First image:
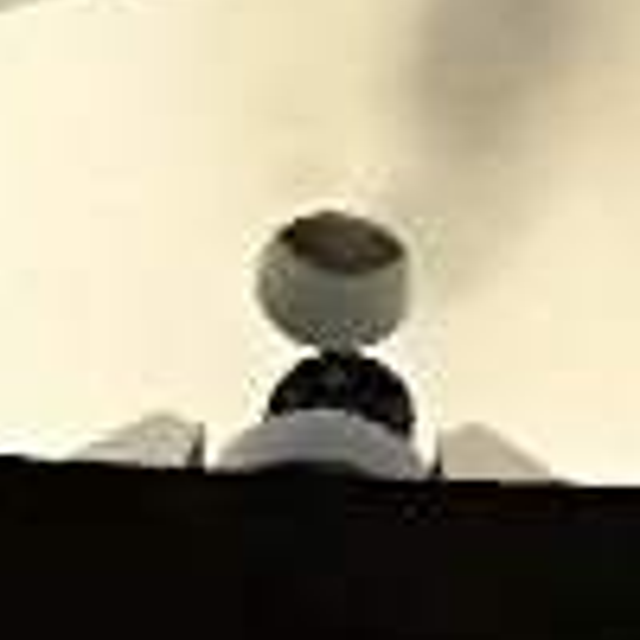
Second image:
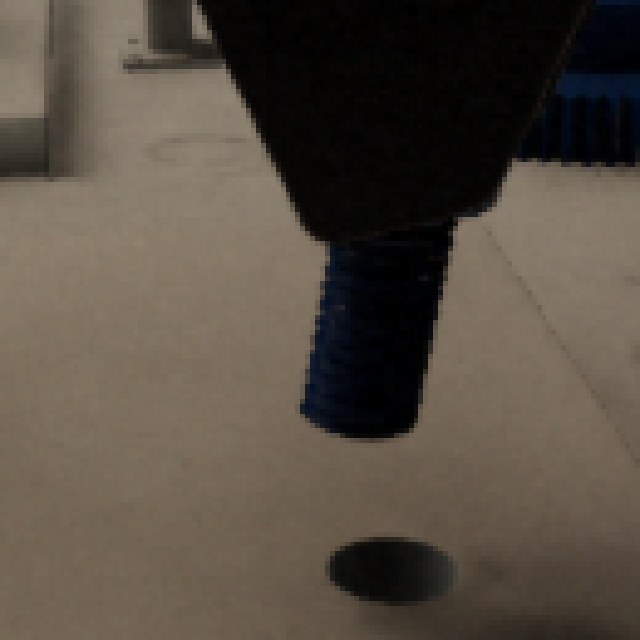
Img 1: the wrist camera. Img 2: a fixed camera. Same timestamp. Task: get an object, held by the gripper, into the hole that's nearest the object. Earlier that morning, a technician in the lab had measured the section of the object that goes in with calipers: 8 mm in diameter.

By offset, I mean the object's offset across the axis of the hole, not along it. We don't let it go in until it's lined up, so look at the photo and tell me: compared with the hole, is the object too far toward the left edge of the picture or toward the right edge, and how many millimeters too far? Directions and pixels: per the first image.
Toward the right edge, 2 mm
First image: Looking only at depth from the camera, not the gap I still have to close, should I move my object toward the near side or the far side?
Toward the near side.
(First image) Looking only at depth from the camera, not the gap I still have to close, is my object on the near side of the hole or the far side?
It's on the far side.
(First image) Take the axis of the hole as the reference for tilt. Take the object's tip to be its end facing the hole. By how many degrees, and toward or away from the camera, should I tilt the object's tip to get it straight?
9 degrees, toward the camera.
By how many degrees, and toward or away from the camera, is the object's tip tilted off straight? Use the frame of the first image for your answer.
9 degrees, away from the camera.
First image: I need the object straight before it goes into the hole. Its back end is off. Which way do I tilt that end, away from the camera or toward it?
Away from the camera.
